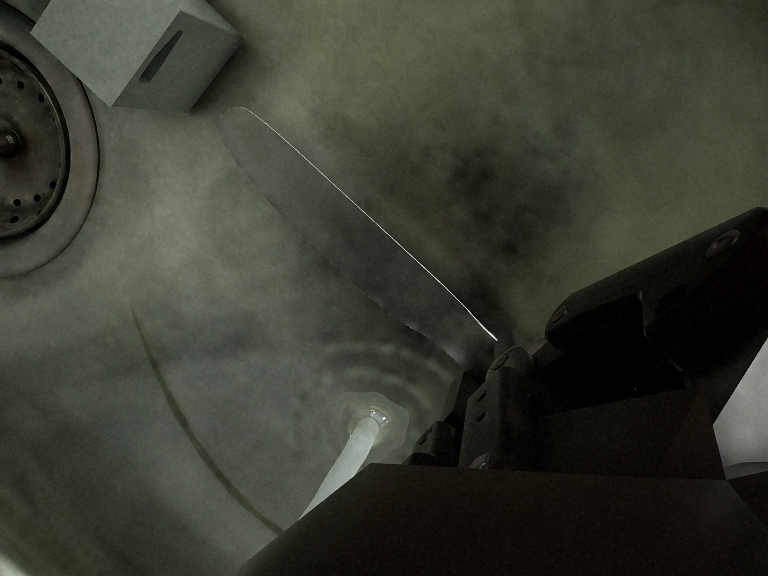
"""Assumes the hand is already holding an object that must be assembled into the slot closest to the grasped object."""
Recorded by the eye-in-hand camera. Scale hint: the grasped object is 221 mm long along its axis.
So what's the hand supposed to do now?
Shift the object 2.3 mm away from the camera. Then slide it straight in.
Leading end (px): (220, 114)
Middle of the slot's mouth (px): (161, 57)
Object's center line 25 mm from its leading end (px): (283, 172)
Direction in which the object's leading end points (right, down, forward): [-0.74, -0.67, -0.06]
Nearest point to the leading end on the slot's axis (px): (222, 115)
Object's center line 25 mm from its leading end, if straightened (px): (283, 173)
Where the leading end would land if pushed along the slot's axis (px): (158, 55)
